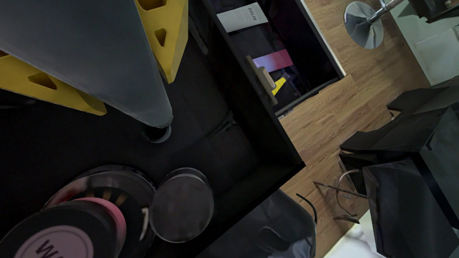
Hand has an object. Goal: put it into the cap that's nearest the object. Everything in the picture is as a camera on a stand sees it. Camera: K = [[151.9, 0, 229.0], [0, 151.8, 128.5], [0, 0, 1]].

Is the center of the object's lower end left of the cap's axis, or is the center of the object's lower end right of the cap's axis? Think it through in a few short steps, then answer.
Leading end at [161, 117], cap at [153, 127]
Gap along the axis ≈ 7.5 mm
Pushed straight in, it lands at [162, 118]
Its miss has a component of 8.1 px right
Scale that way ≈ 1.17 px/mm
Offset = 8.1 / 1.17 = 6.9 mm
Answer: right

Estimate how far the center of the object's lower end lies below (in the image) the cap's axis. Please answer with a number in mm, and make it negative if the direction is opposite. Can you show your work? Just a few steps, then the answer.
Leading end at [161, 117], cap at [153, 127]
Gap along the axis ≈ 7.5 mm
Pushed straight in, it lands at [162, 118]
Its miss has a component of 9.4 px up in the image
Scale that way ≈ 1.07 px/mm
Offset = 9.4 / 1.07 = 8.8 mm
Answer: -8.8

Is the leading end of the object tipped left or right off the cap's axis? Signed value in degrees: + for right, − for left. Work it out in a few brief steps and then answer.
Leading end at [161, 117]
50 mm back along its center line: [143, 98]
If it were straight, that would be at [144, 99]
The difference has a component of 1.2 px left
At about 1.95 px/mm, that's 1.2 / 1.95 = 0.6 mm
Its back end leans asin(0.6 / 50) = 1° that way, so its leading end points right
Answer: 1

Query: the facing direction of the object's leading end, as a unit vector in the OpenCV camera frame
[-0.23, 0.14, 0.96]

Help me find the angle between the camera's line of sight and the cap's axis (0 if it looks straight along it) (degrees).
15

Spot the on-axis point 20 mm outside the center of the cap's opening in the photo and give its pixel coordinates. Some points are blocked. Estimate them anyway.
[147, 124]

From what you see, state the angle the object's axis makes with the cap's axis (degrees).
1
